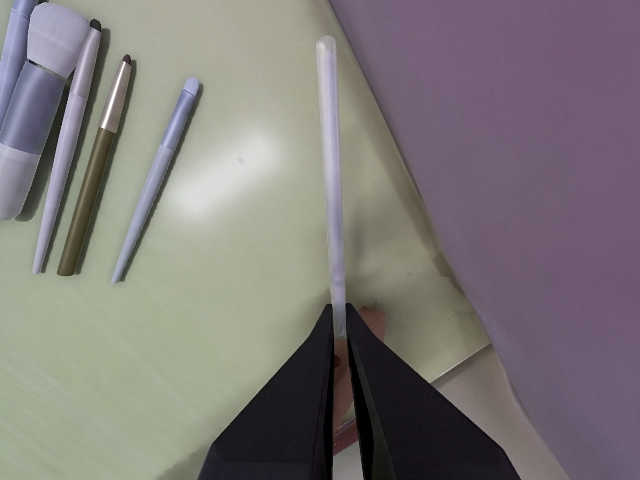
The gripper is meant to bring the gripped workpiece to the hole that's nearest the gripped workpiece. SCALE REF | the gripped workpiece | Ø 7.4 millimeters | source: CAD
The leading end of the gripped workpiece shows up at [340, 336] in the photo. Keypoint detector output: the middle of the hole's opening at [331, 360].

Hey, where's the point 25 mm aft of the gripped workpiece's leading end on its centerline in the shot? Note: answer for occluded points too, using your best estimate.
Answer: [338, 295]

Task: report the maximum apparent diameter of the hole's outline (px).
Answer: 20

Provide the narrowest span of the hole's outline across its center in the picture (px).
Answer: 15

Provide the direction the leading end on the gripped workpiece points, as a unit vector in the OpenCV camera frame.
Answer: [0.07, 0.95, 0.29]

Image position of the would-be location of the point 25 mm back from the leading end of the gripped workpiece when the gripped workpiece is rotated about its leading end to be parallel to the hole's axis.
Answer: [341, 293]

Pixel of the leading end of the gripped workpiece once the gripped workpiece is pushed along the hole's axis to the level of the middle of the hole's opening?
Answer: [339, 361]

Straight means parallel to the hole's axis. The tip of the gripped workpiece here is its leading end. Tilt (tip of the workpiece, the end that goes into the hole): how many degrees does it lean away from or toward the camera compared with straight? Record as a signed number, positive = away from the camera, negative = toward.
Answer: 6.9°

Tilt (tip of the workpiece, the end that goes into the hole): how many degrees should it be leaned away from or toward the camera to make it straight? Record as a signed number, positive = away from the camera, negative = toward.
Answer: -6.9°

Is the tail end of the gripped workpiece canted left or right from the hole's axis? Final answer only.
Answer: left

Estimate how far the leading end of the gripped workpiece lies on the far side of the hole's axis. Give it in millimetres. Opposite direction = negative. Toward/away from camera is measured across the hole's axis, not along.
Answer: 0
